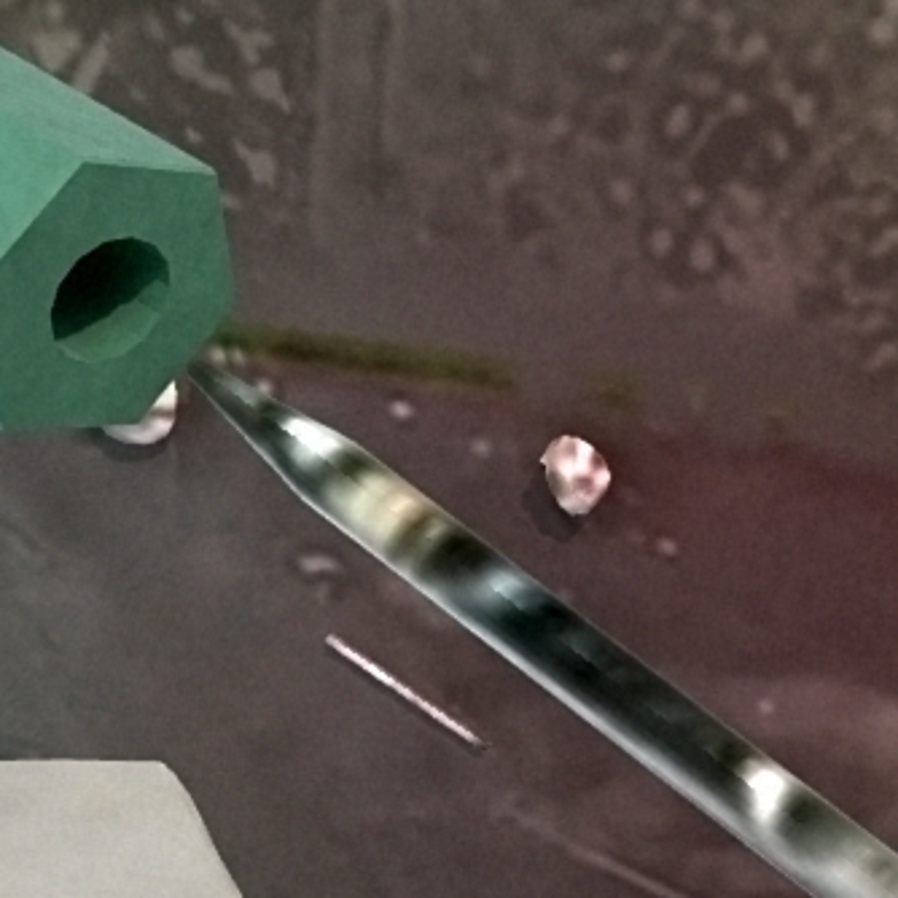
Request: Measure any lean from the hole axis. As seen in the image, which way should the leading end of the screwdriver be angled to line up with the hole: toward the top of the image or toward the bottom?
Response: bottom
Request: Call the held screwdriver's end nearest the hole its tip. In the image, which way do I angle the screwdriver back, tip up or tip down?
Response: Tip down
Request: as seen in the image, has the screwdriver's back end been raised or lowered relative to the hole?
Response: it's been lowered.
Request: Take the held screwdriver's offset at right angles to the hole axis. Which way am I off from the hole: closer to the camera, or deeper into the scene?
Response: Deeper into the scene.
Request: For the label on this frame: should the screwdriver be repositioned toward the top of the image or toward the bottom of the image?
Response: Top
